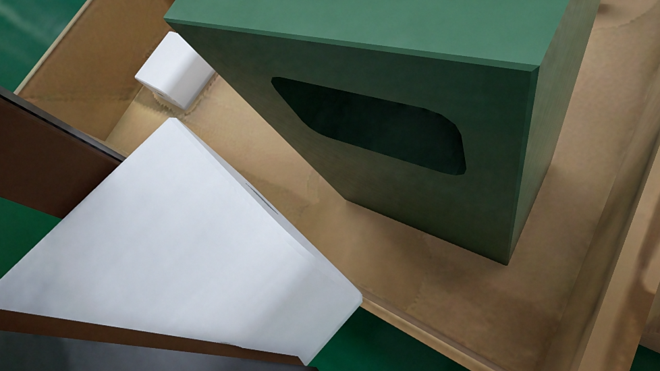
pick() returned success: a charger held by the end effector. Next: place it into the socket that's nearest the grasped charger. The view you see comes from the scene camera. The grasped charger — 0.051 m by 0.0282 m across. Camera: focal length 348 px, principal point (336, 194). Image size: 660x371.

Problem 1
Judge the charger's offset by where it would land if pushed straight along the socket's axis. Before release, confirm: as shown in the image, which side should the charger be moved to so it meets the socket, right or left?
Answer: Right
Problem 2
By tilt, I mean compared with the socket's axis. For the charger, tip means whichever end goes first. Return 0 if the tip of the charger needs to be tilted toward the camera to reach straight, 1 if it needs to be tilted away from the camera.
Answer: 1
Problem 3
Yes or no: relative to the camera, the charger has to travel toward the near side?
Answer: No
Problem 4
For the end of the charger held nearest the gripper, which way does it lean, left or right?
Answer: left
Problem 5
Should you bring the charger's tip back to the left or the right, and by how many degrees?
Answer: The left, 14°
